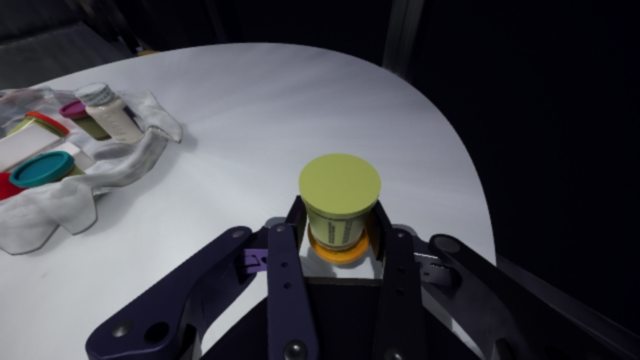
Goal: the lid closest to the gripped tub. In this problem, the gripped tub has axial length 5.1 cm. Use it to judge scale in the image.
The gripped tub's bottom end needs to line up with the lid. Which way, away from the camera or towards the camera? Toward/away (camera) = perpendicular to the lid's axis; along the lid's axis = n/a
Away
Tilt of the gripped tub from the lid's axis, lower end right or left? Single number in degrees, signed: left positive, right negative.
1
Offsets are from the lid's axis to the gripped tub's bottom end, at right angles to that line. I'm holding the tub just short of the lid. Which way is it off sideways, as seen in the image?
Left.
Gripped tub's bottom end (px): x=336, y=226
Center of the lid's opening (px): x=339, y=228
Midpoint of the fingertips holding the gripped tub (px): x=336, y=208
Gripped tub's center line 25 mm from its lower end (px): x=337, y=206
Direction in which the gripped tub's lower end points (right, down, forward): [0.03, 0.68, 0.73]
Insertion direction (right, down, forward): [0.05, 0.66, 0.75]
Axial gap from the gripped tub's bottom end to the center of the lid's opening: 8.2 mm
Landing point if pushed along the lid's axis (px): x=335, y=231
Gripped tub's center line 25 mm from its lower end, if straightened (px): x=336, y=207
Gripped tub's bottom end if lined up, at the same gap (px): x=339, y=222
